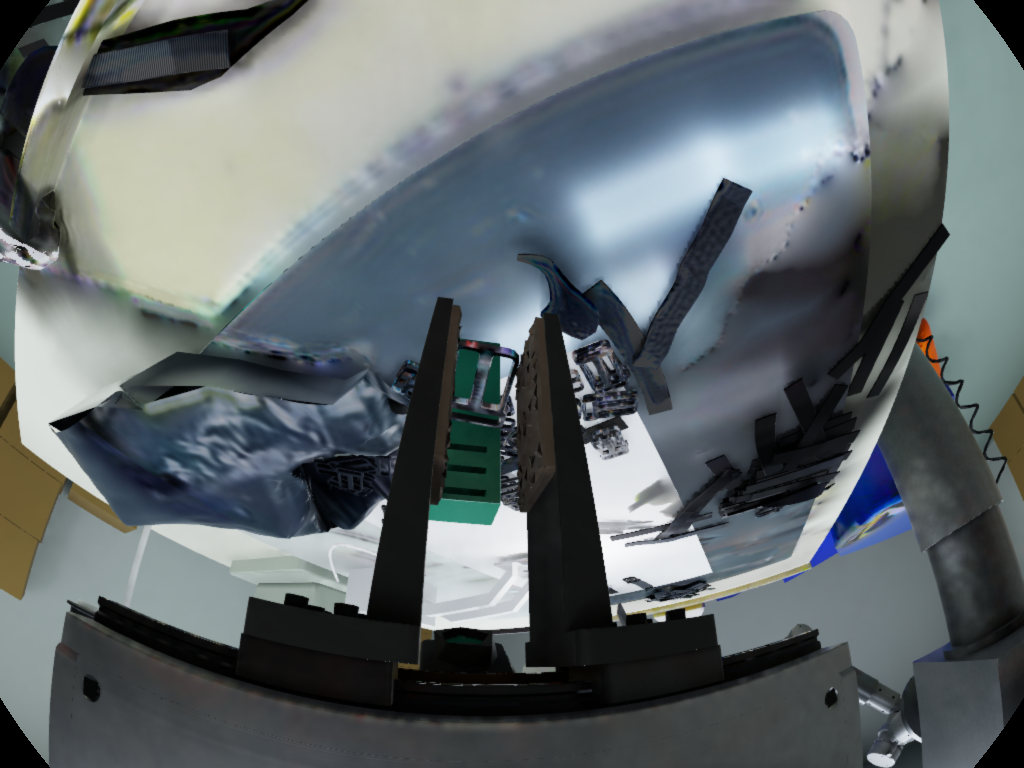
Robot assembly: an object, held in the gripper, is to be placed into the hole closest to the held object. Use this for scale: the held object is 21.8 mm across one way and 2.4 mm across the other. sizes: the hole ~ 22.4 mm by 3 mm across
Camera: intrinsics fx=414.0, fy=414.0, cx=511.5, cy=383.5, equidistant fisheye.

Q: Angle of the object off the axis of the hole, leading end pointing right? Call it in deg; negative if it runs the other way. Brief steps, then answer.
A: Leading end at (471, 421)
30 mm back along its center line: (484, 360)
If it were straight, that would be at (484, 361)
The difference has a component of 0.4 px right
At about 3.45 px/mm, that's 0.4 / 3.45 = 0.1 mm
Its rear end leans asin(0.1 / 30) = 0° that way
Answer: 0

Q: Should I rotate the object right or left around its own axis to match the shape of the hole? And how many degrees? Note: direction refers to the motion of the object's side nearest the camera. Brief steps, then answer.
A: Across its leading end, its midline runs from (441, 415) to (501, 426)
Matched to the hole, that would run from (440, 417) to (501, 424)
So it's rolled about 5° left
Answer: 5 degrees right

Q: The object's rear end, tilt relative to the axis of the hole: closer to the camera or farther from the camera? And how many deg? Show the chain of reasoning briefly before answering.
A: If it were straight, the object would be seen about 36° from end-on
It's seen about 37° from end-on
Its rear end leans 37 - 36 = 1° farther from the camera, so its leading end points closer to the camera
Answer: 1 degree farther
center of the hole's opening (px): (459, 468)
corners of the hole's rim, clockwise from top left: (432, 462), (486, 467), (486, 474), (432, 469)
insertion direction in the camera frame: [-0.20, 0.64, 0.74]
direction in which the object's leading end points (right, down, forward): [-0.20, 0.65, 0.73]

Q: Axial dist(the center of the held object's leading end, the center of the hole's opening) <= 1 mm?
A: no
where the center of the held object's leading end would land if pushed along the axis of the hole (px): (461, 468)
